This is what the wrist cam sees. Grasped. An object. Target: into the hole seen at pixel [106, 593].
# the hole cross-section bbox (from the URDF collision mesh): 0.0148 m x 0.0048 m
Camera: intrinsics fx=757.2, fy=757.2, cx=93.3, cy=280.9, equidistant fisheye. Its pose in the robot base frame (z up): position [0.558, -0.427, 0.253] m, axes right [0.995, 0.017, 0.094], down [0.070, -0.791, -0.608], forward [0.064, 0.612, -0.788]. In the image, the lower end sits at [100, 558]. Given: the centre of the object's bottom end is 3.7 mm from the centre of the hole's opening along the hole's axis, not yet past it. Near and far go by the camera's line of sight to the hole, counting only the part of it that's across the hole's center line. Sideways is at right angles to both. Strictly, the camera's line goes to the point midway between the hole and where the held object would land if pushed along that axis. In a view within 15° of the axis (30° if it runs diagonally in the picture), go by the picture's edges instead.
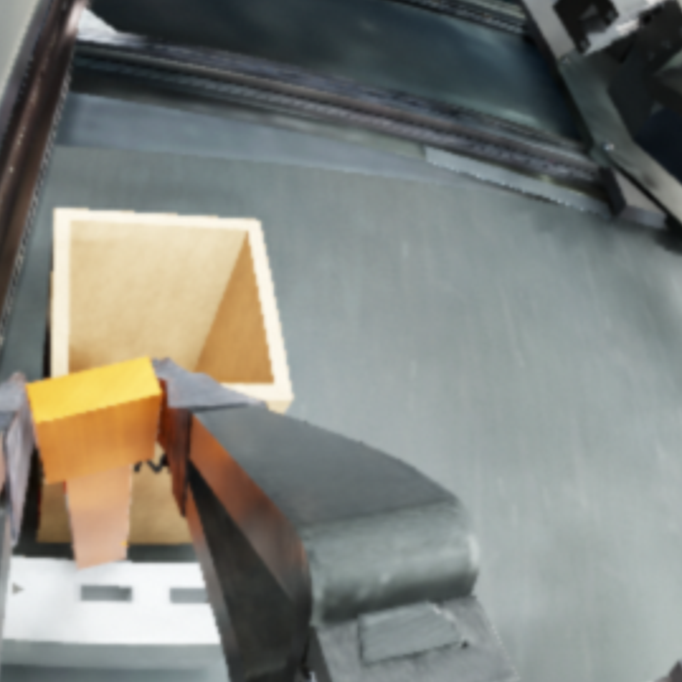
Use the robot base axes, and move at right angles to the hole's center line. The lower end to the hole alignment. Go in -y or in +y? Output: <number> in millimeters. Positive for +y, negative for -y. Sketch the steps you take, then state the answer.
Move right ≈ 5.4 mm, along [0.94, -0.35, 0.00]
Move away from the camera ≈ -8.0 mm, along [0.35, 0.94, 0.00]
y: 5.4 × -0.35 + -8.0 × 0.94 = -9.4 mm
So: -9.4
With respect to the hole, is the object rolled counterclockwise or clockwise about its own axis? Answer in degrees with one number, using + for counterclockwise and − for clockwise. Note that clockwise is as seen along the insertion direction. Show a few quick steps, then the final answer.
Across its lower end, its midline runs from [75, 564] to [124, 551]
Matched to the hole, that would run from [75, 557] to [125, 558]
So it's rolled about 16° counterclockwise
So: 16
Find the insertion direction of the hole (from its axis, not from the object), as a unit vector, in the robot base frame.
[0.00, 0.00, -1.00]
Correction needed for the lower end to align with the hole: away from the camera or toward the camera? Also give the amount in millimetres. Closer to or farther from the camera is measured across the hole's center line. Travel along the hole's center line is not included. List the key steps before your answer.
Lower end at [100, 558], hole at [106, 593]
Gap along the axis ≈ 3.7 mm
Pushed straight in, it lands at [99, 561]
Its miss has a component of 27.0 px away from the camera
Scale that way ≈ 3.37 px/mm
Offset = 27.0 / 3.37 = 8.0 mm
So: Toward, 8.0 mm
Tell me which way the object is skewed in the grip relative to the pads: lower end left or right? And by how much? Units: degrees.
0 degrees
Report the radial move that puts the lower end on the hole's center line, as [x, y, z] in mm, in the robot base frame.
[2.3, -9.4, 0.0]
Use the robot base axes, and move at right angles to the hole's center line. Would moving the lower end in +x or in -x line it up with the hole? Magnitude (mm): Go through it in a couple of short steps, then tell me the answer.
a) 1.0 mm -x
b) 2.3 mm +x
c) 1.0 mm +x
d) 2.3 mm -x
Move right ≈ 5.4 mm, along [0.94, -0.35, 0.00]
Move away from the camera ≈ -8.0 mm, along [0.35, 0.94, 0.00]
x: 5.4 × 0.94 + -8.0 × 0.35 = 2.3 mm
So: b
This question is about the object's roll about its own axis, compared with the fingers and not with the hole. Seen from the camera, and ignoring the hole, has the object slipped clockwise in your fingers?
No
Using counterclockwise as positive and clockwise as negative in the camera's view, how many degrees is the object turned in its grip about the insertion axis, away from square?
+12°
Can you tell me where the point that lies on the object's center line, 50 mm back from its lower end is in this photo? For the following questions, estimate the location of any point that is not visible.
[97, 489]
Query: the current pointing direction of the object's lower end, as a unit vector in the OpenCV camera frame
[0.02, 0.62, 0.78]
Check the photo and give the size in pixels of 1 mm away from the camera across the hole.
3.4
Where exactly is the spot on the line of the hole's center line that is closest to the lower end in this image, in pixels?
[108, 590]
